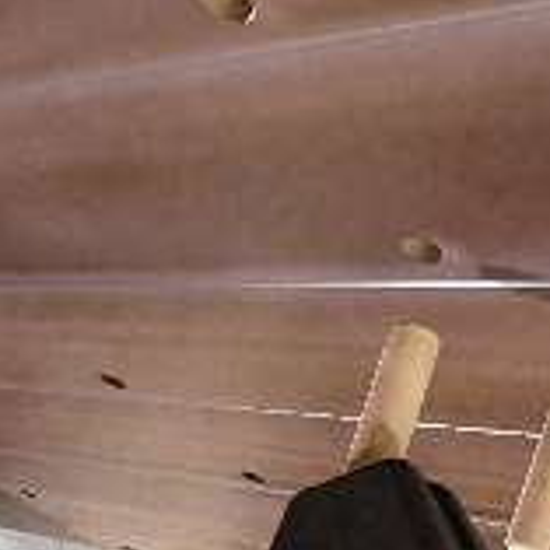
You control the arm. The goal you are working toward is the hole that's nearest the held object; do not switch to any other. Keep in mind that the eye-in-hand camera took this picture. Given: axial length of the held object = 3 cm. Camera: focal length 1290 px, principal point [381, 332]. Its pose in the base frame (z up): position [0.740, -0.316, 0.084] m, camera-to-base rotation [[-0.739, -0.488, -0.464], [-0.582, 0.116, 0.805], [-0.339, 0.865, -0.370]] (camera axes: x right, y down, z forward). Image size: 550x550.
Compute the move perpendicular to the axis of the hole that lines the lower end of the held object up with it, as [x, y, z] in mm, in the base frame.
[3.2, -0.5, 0.0]
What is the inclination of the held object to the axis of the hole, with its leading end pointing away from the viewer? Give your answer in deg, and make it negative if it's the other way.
-3
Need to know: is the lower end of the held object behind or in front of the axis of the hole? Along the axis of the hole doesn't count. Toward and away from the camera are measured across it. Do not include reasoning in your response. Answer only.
behind
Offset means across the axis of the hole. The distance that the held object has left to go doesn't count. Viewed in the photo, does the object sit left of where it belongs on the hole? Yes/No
No
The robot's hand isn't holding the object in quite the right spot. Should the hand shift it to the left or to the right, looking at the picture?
It should shift it to the left.
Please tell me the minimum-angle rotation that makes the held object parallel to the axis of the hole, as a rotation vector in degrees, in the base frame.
[1, 4, 0]
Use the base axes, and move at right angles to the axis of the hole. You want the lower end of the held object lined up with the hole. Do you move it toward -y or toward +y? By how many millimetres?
-y, 0.5 mm
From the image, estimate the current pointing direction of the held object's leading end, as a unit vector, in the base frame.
[0.07, -0.03, -1.00]
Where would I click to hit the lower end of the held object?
[417, 332]
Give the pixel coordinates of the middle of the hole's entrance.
[424, 251]
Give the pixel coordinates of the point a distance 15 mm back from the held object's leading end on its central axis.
[374, 460]
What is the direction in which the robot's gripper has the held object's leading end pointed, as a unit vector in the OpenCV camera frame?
[0.31, -0.90, 0.32]
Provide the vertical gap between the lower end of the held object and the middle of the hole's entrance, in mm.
8.4 mm
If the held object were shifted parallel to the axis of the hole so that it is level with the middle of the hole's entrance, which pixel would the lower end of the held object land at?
[442, 266]
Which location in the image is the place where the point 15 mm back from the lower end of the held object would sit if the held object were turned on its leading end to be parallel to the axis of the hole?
[370, 456]
